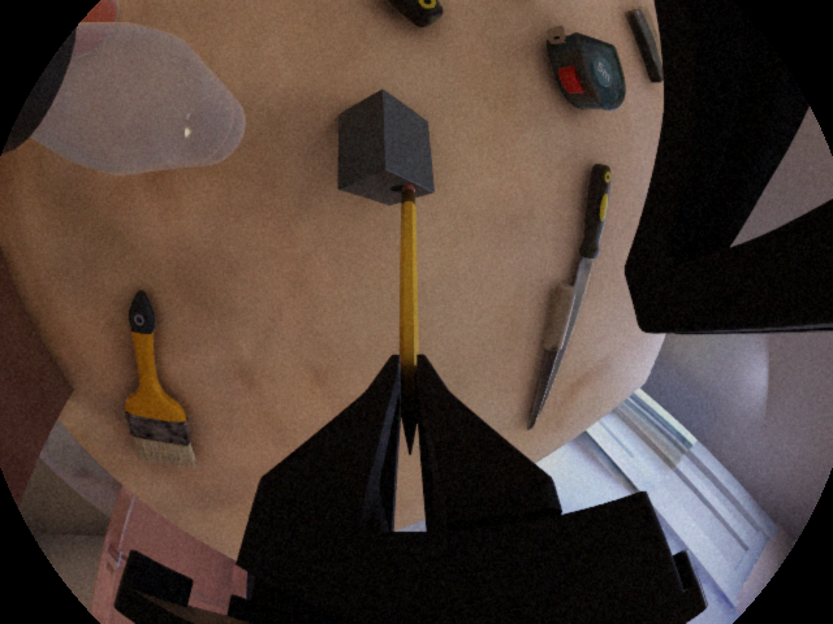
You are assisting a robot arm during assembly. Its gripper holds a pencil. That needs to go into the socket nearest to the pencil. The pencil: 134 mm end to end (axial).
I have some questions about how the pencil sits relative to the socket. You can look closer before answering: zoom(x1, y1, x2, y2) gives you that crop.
zoom(350, 140, 490, 280)
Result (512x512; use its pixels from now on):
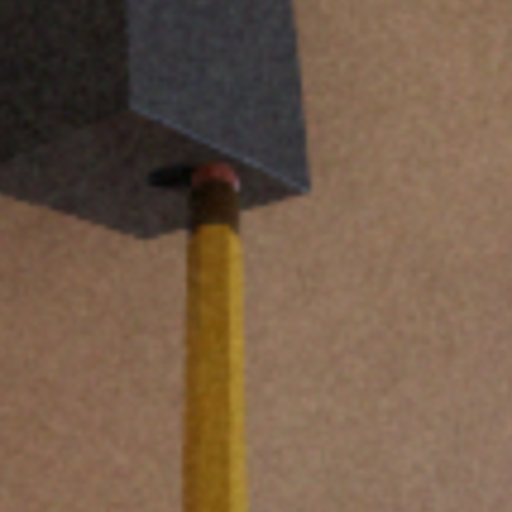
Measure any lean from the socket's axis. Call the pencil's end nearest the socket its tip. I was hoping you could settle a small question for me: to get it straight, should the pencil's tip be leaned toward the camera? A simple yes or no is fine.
Yes
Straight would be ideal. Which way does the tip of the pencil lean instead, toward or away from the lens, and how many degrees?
Away from the lens, 26.5°
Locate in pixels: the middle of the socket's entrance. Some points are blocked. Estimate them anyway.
(178,177)
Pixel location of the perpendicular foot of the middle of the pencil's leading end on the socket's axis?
(179,201)
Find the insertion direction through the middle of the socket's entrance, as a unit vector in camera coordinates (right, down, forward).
[-0.07, -1.00, -0.02]
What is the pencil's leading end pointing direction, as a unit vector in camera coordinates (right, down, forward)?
[-0.02, -0.91, 0.42]
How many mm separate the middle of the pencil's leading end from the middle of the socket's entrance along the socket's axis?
4 mm
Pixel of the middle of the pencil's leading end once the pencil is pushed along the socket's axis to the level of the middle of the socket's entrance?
(212,152)
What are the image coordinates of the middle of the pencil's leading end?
(214,177)
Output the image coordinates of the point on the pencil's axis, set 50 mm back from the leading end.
(214,444)
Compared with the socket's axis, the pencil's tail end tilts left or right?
left
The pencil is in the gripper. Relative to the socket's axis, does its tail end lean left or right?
left
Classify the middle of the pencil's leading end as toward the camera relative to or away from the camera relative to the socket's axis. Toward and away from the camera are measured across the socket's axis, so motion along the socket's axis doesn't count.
toward
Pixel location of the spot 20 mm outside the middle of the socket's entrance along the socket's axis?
(185,294)
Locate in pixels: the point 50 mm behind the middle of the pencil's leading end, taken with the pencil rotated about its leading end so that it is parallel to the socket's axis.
(235,501)
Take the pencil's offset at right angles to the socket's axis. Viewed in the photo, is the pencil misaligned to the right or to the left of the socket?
Right
